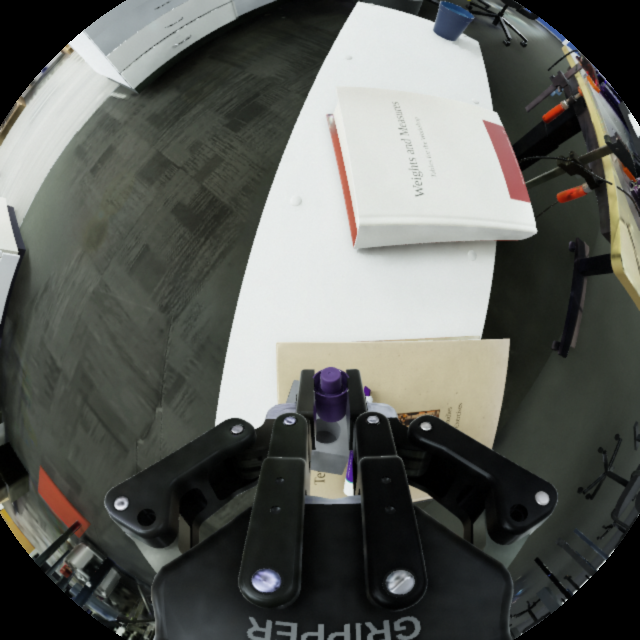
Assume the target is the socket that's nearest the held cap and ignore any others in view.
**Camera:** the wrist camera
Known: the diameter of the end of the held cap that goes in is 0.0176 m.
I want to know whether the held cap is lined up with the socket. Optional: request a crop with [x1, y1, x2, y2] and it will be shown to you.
[270, 360, 400, 490]
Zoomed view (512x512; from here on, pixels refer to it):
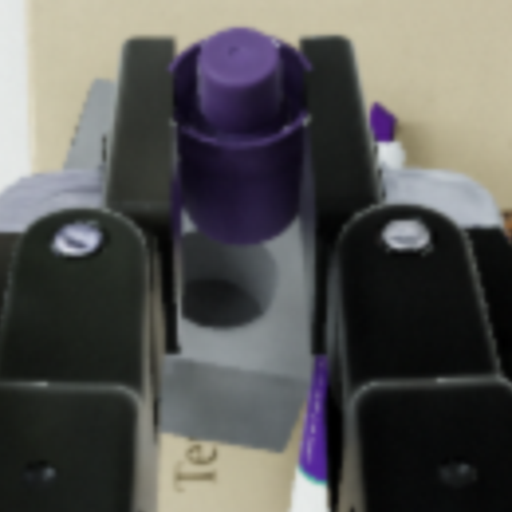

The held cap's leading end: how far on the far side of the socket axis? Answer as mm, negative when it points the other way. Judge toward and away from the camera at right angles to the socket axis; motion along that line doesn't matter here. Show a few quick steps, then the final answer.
Leading end at [242, 197], socket at [218, 276]
Gap along the axis ≈ 30.8 mm
Pushed straight in, it lands at [222, 306]
Its miss has a component of 28.7 px to the near side
Scale that way ≈ 5.31 px/mm
Offset = 28.7 / 5.31 = 5.4 mm
Answer: -5.4

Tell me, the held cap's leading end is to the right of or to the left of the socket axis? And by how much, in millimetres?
1.5 mm right
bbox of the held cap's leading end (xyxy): [183, 150, 302, 247]
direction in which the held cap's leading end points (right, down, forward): [0.04, 0.81, 0.58]
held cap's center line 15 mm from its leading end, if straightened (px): [254, 128]
